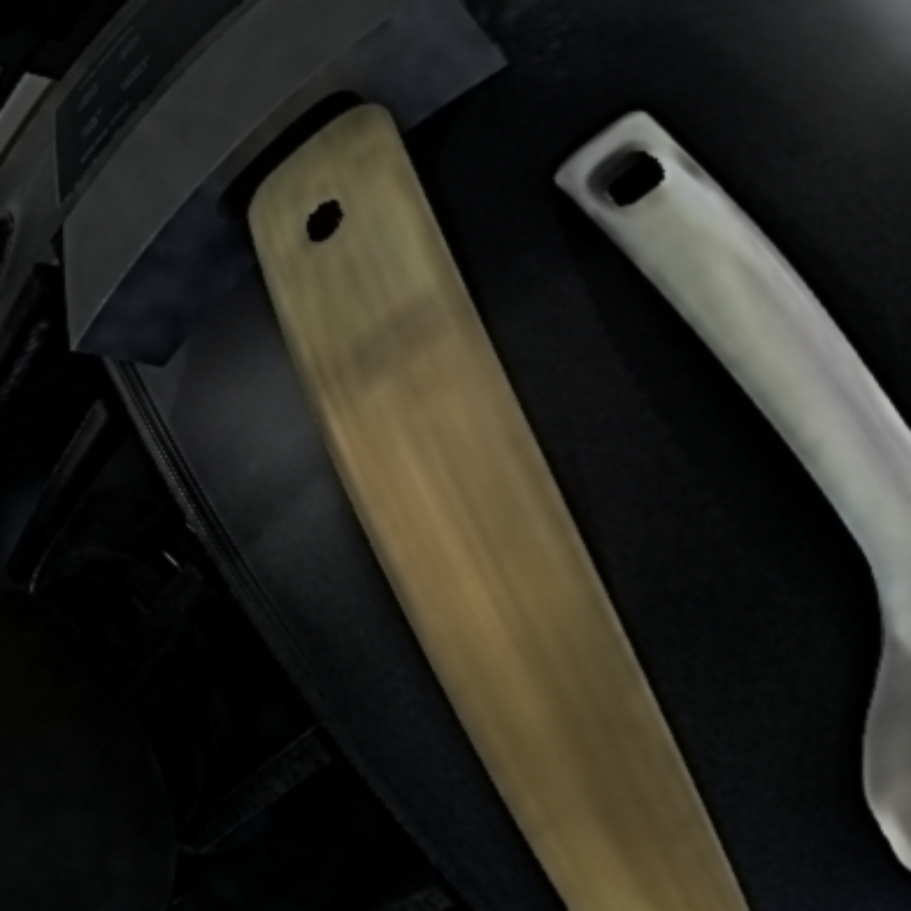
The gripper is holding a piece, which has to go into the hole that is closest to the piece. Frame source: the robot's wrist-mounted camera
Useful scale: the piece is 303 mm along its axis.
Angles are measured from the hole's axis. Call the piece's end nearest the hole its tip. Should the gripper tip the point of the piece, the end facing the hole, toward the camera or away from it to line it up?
Away from it
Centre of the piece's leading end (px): [310, 153]
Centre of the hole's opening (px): [284, 155]
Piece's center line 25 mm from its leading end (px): [352, 261]
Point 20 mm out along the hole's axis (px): [311, 229]
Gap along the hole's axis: 2 mm
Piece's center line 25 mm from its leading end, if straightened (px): [349, 252]
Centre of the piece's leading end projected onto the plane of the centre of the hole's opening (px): [307, 145]
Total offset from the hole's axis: 4 mm
